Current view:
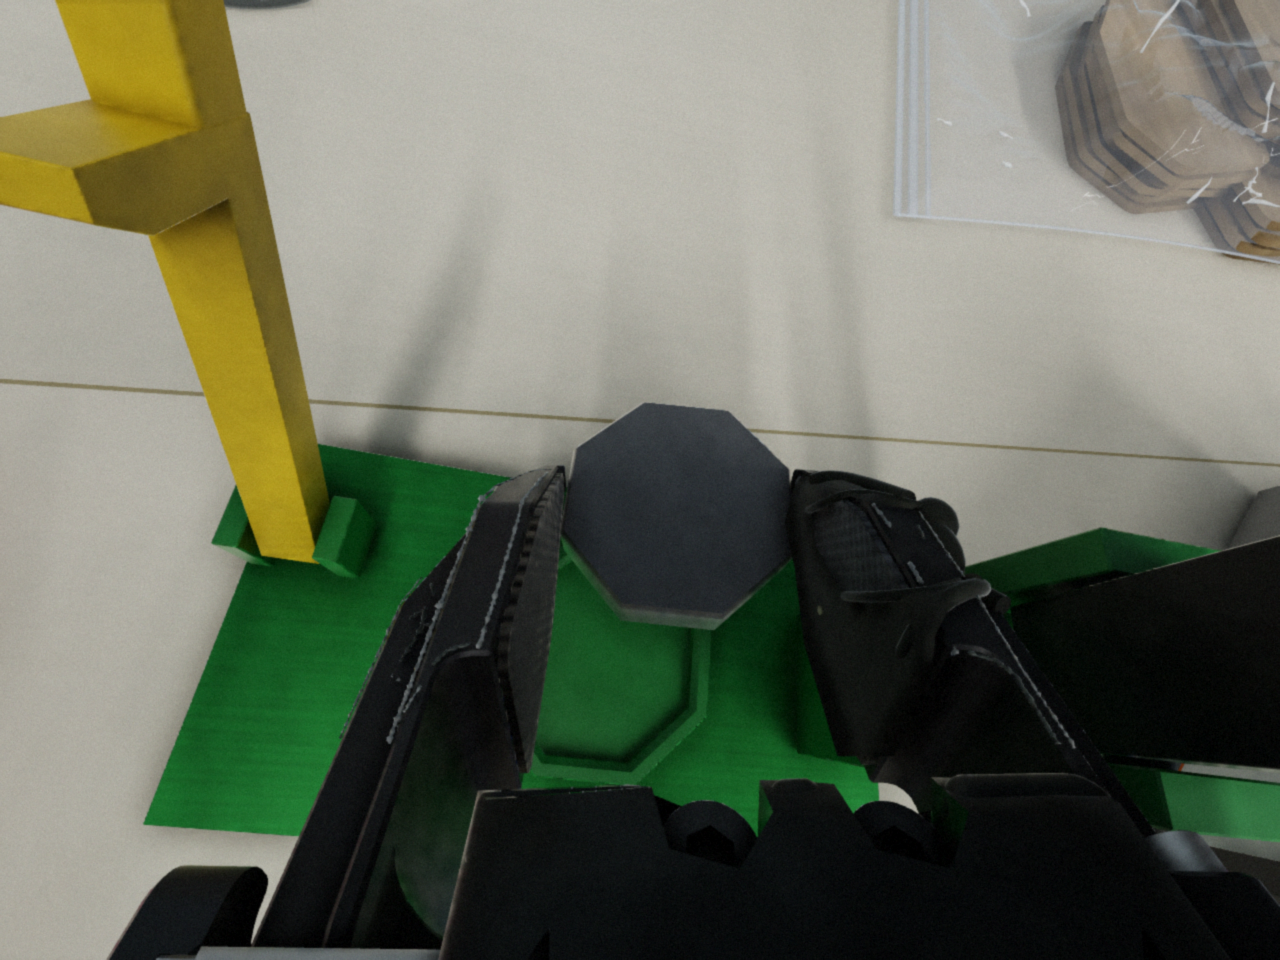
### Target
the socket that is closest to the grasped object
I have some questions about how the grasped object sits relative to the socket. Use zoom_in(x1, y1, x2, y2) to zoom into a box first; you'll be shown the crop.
zoom_in(140, 200, 850, 910)
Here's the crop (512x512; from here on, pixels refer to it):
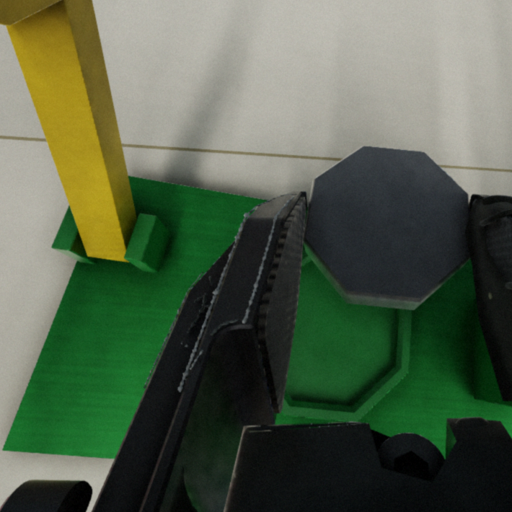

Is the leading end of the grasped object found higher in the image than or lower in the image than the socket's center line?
Higher

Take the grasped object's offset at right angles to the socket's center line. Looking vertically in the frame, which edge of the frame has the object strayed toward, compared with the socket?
The top edge

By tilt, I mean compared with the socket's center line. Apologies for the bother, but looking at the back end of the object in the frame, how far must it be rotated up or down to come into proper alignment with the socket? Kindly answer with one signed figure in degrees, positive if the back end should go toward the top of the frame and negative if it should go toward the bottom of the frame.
-4.3°

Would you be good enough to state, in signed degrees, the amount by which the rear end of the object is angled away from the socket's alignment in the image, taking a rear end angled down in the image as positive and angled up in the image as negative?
-4.3°

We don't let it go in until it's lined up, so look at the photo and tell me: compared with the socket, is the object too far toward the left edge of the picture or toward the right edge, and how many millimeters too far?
Toward the right edge, 11.1 mm

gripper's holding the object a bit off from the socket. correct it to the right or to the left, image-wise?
to the left

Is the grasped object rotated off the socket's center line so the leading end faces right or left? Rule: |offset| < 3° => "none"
Right

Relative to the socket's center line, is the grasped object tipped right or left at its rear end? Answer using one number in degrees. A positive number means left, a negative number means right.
+9.4
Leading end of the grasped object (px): [385, 231]
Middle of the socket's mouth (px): [332, 327]
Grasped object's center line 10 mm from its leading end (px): [388, 218]
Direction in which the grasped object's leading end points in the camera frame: [-0.04, 0.44, 0.90]
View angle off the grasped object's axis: 22.3°
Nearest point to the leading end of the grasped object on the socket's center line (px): [347, 320]
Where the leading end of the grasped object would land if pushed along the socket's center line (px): [364, 254]
